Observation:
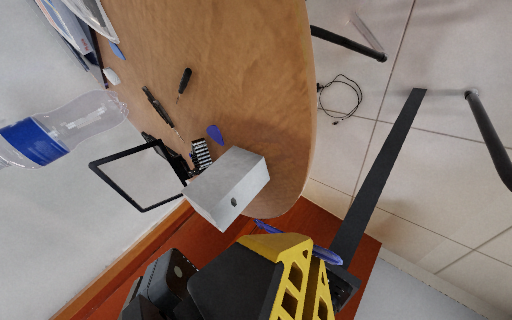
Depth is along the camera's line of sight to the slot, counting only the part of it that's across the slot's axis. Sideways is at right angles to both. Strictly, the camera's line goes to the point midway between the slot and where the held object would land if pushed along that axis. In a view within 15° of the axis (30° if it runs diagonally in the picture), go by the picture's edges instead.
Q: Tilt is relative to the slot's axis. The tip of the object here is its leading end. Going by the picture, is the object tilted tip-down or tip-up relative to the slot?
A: tip-down
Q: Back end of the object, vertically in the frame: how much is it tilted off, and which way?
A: 5°, up
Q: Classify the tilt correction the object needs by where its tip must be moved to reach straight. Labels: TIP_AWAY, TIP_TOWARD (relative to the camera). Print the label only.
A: TIP_TOWARD
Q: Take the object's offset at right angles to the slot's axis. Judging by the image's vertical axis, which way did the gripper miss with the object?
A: Down
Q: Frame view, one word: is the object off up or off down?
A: down
